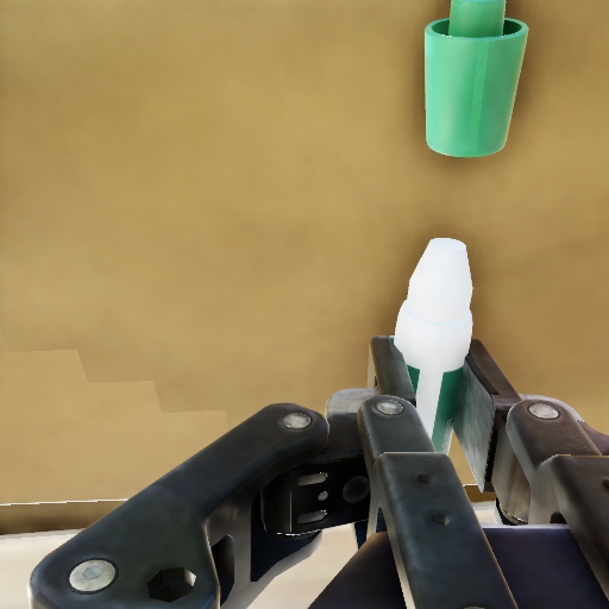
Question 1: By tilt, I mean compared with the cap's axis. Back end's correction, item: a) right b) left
a

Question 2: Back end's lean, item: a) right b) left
b

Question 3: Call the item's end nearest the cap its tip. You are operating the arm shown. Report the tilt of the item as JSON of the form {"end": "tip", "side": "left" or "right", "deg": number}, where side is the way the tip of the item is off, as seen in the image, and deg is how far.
{"end": "tip", "side": "right", "deg": 4.3}

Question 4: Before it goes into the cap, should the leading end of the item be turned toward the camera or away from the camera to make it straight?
toward

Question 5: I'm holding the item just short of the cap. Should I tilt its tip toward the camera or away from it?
Toward the camera.

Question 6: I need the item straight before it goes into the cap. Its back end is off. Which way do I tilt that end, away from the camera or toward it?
Away from the camera.

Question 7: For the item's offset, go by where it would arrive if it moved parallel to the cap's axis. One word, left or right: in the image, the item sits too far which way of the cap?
left

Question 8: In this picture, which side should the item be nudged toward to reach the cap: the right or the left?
It should be nudged toward the right.

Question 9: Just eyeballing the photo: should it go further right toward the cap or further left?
It should go further right.

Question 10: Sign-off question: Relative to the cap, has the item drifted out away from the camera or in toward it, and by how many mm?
In toward the camera, 3.4 mm

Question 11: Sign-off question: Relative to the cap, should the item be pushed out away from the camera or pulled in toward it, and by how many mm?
Out away from the camera, 3.4 mm

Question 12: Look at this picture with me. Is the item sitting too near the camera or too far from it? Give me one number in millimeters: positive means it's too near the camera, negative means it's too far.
+3.4 mm
